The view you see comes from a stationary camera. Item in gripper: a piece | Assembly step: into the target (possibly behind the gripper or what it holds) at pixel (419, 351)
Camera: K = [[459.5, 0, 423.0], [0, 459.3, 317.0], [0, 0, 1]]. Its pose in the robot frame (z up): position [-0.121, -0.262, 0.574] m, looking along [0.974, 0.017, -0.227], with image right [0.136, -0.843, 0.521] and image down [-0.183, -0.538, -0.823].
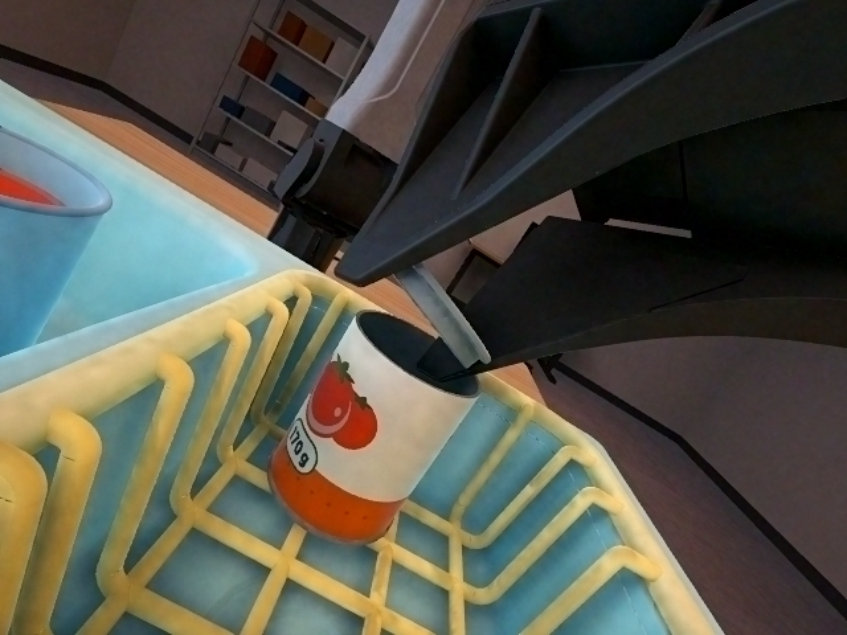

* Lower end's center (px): (421, 312)
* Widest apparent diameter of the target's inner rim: 139 px
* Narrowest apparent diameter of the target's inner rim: 41 px
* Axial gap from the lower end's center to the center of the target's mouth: 12 mm
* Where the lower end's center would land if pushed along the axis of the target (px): (401, 344)
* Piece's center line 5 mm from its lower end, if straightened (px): (430, 297)

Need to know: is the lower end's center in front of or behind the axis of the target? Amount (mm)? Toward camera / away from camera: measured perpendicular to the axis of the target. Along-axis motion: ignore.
4 mm in front

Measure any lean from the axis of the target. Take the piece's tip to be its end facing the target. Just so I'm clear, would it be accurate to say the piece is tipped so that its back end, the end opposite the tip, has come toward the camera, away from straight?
No

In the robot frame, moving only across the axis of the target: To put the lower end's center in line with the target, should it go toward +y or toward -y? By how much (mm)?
6 mm -y

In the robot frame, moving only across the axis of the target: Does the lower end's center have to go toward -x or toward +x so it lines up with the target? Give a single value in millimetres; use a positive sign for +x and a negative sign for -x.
4

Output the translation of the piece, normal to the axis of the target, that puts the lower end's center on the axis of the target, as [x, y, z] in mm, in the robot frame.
[4.2, -5.7, 0.0]

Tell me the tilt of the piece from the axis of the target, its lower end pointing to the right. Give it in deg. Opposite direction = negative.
-20

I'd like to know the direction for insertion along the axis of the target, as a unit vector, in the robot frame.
[0.00, 0.00, -1.00]

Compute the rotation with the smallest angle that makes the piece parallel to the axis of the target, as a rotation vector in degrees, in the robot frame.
[-20, -13, 0]
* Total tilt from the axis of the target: 24 deg
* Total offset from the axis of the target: 7 mm
